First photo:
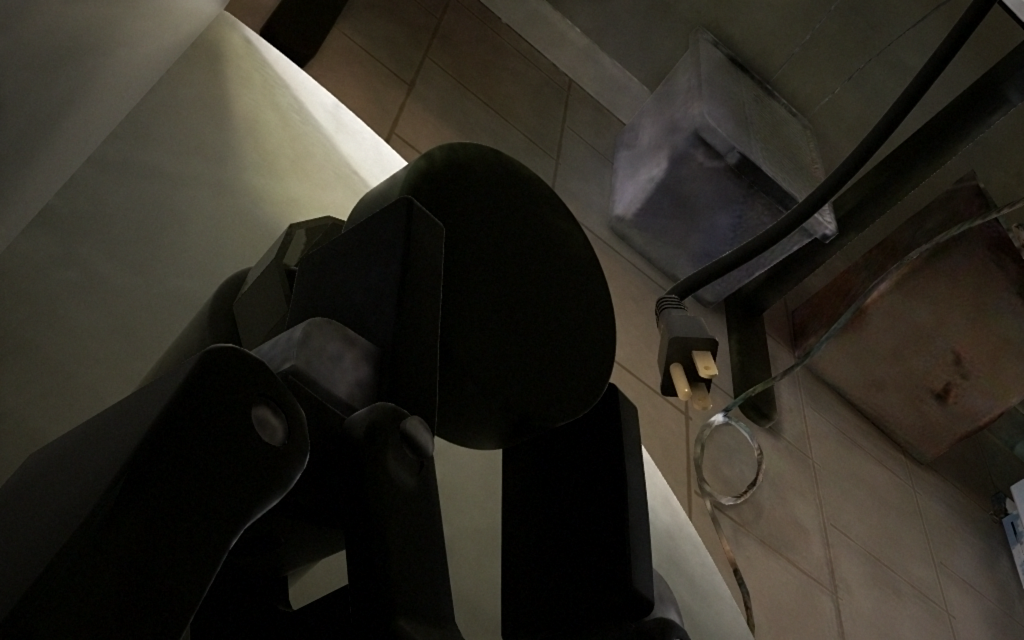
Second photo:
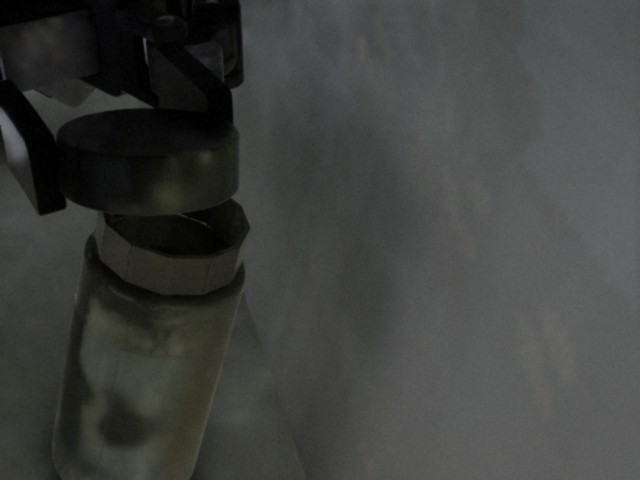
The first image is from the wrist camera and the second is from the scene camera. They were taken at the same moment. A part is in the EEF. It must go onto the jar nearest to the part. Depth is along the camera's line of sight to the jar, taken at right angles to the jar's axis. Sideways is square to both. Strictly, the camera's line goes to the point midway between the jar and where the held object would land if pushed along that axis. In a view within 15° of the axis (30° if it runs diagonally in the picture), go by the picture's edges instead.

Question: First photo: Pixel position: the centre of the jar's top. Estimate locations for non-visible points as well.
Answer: (382, 311)
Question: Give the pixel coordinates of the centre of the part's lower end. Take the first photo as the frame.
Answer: (451, 312)
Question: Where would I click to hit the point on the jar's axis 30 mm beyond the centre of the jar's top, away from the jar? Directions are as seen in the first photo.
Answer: (505, 183)
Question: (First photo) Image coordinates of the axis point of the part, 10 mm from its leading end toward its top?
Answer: (496, 288)
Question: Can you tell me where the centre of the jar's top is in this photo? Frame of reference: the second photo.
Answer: (176, 214)
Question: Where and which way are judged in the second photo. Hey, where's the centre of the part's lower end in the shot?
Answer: (150, 185)
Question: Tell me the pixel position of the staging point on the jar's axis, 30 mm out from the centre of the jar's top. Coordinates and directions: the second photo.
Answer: (197, 112)
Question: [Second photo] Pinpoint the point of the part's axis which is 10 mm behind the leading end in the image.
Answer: (149, 147)
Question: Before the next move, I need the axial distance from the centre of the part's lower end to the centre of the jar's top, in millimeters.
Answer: 8 mm
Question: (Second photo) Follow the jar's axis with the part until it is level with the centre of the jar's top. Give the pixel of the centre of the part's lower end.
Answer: (145, 211)
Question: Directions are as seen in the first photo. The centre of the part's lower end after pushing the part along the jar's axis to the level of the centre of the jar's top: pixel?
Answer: (421, 343)
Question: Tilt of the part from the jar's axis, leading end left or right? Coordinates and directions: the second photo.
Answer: right
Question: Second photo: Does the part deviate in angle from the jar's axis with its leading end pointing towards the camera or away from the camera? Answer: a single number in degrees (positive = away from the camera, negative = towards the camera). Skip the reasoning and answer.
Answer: -12.2
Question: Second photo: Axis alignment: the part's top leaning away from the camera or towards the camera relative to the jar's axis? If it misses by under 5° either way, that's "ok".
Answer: away
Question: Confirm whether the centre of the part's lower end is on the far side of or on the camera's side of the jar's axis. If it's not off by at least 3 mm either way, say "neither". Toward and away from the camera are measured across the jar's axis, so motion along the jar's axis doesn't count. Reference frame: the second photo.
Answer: neither
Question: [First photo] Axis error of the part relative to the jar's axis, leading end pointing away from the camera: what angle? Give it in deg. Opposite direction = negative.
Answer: 12.2
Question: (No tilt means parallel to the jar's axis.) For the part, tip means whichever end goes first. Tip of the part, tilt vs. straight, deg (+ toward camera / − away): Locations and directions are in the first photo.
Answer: -12.2°
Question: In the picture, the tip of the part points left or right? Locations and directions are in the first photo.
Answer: left
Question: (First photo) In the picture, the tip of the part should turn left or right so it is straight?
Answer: right
